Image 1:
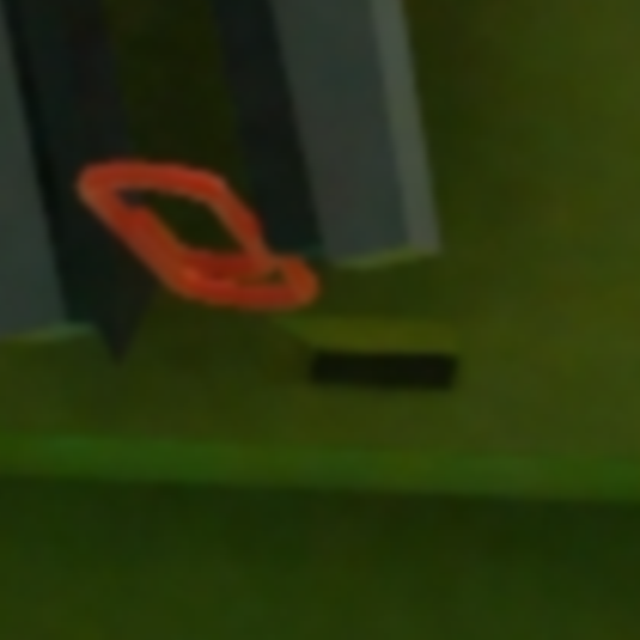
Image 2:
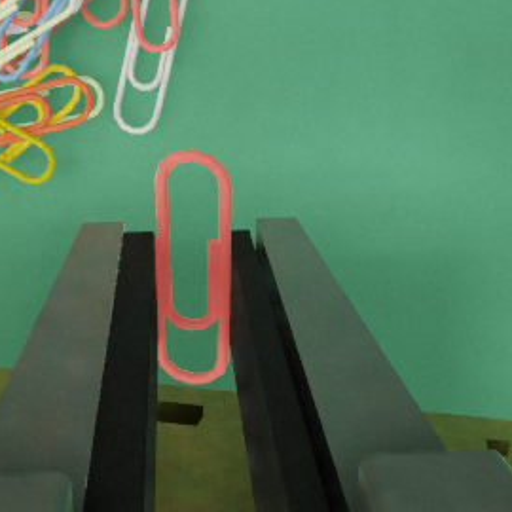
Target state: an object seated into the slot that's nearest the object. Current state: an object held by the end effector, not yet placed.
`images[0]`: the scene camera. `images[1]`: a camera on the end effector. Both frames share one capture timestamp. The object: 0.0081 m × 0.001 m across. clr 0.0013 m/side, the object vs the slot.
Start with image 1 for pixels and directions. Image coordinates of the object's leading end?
(256, 298)
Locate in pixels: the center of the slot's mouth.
(358, 352)
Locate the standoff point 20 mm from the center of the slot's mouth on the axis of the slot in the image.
(299, 307)
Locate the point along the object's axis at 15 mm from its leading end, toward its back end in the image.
(200, 234)
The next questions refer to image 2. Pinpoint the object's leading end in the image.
(192, 383)
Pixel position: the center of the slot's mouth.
(157, 411)
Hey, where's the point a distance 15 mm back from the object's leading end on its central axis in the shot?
(190, 266)
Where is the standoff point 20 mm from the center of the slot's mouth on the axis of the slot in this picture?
(150, 254)
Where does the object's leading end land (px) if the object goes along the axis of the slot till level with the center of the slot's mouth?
(193, 426)
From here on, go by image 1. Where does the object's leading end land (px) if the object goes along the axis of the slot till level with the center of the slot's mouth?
(275, 312)
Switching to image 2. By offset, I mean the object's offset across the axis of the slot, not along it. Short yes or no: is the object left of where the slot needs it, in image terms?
No
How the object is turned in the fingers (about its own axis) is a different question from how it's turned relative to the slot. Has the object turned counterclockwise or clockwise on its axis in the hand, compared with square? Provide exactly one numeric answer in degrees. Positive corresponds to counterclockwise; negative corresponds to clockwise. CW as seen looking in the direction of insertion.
-15
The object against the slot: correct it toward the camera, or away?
away
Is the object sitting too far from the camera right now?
No
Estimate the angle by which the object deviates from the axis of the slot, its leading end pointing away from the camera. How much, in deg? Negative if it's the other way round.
5
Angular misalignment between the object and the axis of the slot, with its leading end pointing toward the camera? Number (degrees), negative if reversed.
-5
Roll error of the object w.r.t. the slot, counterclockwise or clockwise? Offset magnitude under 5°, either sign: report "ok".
ok
